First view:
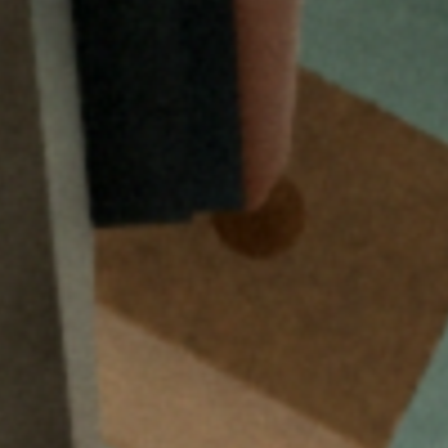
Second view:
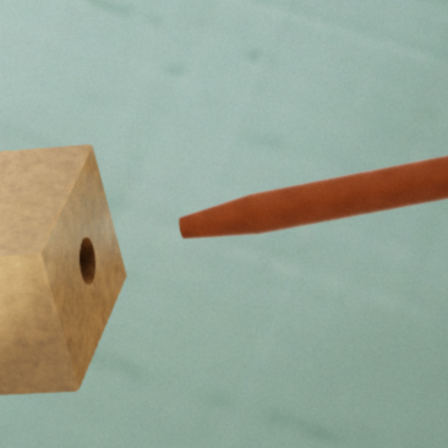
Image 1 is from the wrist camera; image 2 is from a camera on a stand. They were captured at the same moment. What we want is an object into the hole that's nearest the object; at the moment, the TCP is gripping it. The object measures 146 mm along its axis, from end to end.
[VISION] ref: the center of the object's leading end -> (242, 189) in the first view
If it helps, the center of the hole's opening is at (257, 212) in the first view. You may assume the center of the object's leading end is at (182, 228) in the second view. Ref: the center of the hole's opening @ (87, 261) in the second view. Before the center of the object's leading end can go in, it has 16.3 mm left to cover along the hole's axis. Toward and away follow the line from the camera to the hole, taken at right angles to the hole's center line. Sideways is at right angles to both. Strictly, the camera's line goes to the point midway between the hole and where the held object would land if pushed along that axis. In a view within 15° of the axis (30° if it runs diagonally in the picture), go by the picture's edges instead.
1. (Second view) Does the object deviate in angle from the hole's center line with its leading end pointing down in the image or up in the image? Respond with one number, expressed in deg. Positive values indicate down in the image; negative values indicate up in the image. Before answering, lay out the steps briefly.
Leading end at (182, 228)
30 mm back along its center line: (366, 191)
If it were straight, that would be at (367, 215)
The difference has a component of 24.5 px up in the image
At about 6.46 px/mm, that's 24.5 / 6.46 = 3.8 mm
Its tail end leans asin(3.8 / 30) = 7° that way, so its leading end points down in the image
So: 7
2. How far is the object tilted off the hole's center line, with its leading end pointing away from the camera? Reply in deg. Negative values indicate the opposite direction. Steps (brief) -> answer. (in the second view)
Leading end at (182, 228)
30 mm back along its center line: (366, 191)
If it were straight, that would be at (367, 215)
The difference has a component of 2.5 px away from the camera
At about 1.42 px/mm, that's 2.5 / 1.42 = 1.8 mm
Its tail end leans asin(1.8 / 30) = 3° that way, so its leading end points toward the camera
So: -3
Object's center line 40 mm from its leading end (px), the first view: (240, 31)
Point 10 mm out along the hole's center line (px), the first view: (275, 179)
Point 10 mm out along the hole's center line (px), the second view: (146, 257)
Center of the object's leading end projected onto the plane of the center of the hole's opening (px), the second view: (85, 234)
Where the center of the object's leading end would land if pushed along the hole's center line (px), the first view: (215, 242)
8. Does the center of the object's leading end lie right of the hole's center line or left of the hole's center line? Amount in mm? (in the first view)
Left, 1.9 mm
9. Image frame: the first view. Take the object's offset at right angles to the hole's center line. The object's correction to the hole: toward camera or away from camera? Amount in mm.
Away from camera, 3.8 mm.
